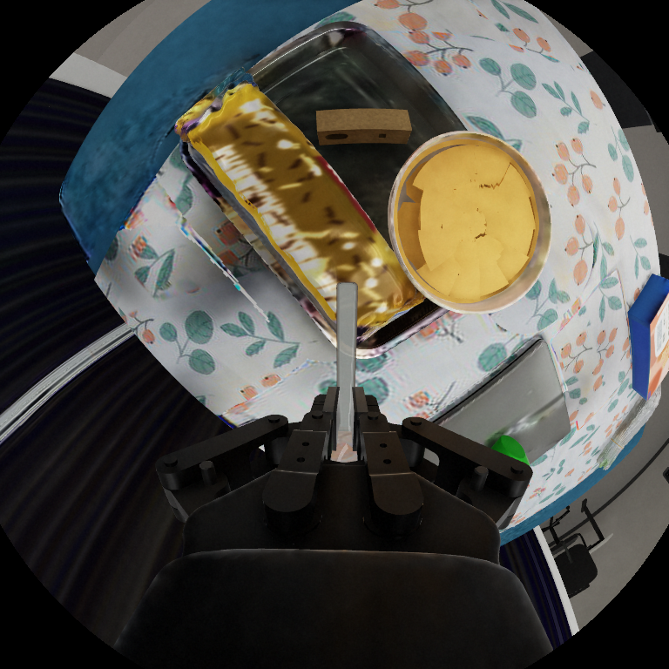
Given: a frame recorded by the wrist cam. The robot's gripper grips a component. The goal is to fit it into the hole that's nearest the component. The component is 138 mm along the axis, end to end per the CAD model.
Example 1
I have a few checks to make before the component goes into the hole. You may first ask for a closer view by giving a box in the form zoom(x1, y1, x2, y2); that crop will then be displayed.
zoom(210, 90, 510, 390)
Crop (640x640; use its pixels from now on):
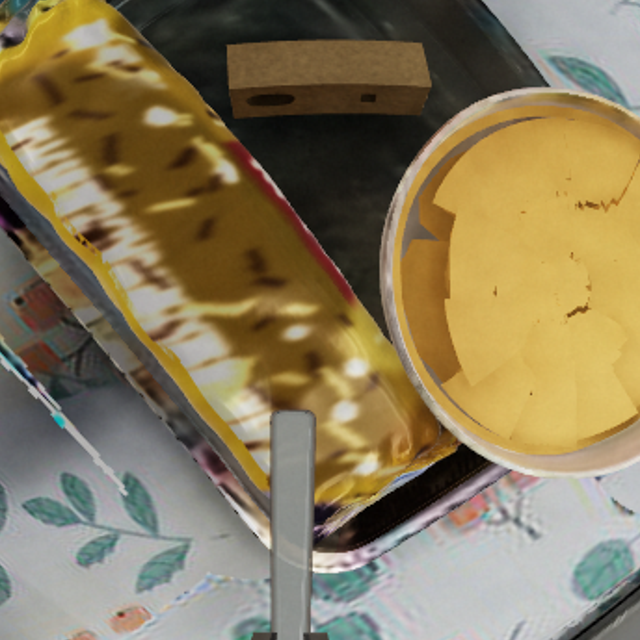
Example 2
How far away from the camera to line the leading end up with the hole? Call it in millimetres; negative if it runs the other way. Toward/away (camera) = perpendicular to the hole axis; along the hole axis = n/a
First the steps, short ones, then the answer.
Leading end at (293, 409), hole at (270, 100)
Gap along the axis ≈ 100.6 mm
Pushed straight in, it lands at (270, 90)
Its miss has a component of 9.8 px toward the camera
Scale that way ≈ 1.8 px/mm
Offset = 9.8 / 1.8 = 5.4 mm
Answer: +5.4
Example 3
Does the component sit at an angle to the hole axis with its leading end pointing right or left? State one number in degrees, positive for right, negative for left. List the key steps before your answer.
Leading end at (293, 409)
50 mm back along its center line: (291, 597)
If it were straight, that would be at (303, 596)
The difference has a component of 12.1 px left
At about 3.72 px/mm, that's 12.1 / 3.72 = 3.3 mm
Its back end leans asin(3.3 / 50) = 4° that way, so its leading end points right
Answer: +4
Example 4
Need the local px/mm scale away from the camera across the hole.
1.8
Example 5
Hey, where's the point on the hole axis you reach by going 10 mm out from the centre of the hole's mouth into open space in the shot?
(272, 124)
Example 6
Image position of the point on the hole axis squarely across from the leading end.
(292, 411)
